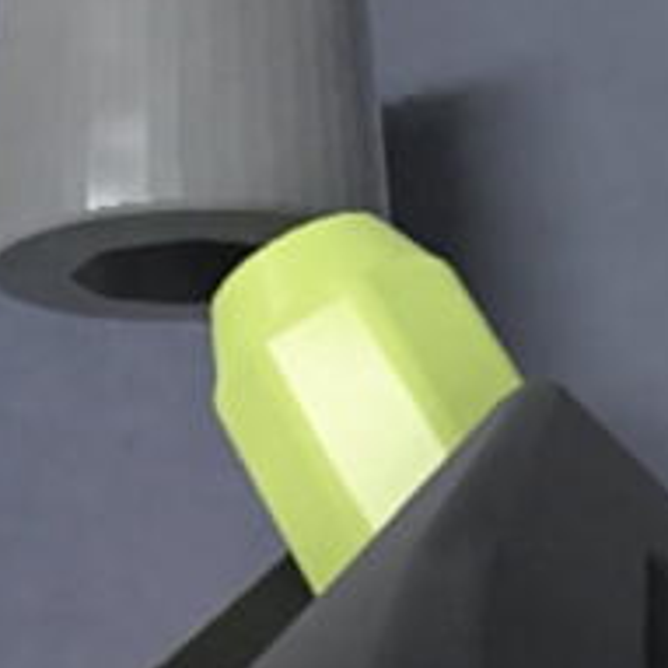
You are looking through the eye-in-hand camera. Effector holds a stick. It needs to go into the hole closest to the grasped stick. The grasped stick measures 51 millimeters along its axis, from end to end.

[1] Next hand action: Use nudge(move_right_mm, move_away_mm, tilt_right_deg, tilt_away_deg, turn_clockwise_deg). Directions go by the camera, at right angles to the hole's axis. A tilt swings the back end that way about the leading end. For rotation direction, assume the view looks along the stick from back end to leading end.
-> nudge(-8.3, 13.7, -24, 10, 0)
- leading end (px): [296, 269]
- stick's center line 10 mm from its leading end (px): [365, 388]
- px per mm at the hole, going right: 11.9
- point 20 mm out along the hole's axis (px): [200, 516]
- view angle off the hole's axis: 74 degrees
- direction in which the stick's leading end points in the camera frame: [-0.48, -0.80, 0.36]
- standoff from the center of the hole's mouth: 0.4 cm
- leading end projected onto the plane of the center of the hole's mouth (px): [293, 217]
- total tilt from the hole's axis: 26 degrees
